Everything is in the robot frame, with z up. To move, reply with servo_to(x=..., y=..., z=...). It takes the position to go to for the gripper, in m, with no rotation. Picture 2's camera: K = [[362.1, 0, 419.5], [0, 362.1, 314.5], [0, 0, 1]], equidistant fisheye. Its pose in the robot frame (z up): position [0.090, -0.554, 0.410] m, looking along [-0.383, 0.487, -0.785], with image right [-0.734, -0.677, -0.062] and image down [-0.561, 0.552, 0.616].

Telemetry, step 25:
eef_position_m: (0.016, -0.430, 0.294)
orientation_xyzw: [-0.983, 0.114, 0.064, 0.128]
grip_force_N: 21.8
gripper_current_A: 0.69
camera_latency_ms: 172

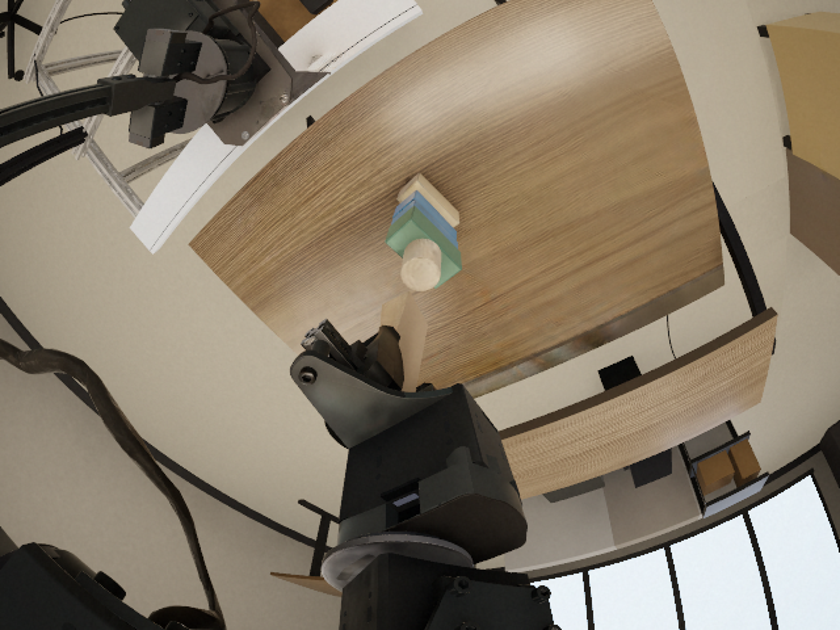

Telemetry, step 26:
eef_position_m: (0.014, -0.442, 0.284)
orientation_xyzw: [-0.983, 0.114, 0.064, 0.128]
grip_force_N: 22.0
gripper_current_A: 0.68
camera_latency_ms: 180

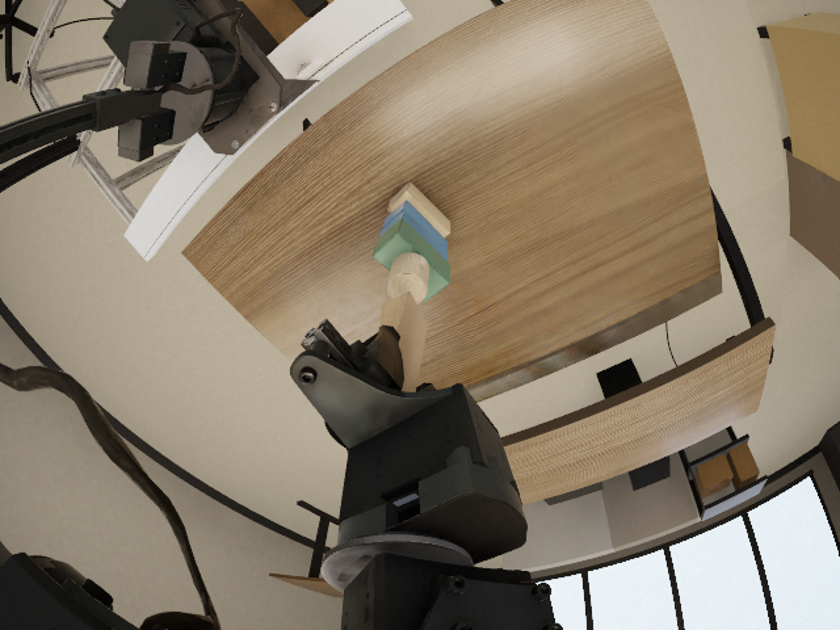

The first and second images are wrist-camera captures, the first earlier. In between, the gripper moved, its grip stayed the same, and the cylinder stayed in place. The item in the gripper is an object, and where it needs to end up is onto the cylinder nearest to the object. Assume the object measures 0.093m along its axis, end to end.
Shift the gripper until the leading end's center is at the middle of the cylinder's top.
servo_to(x=0.016, y=-0.441, z=0.257)
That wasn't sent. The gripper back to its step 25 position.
servo_to(x=0.016, y=-0.430, z=0.294)
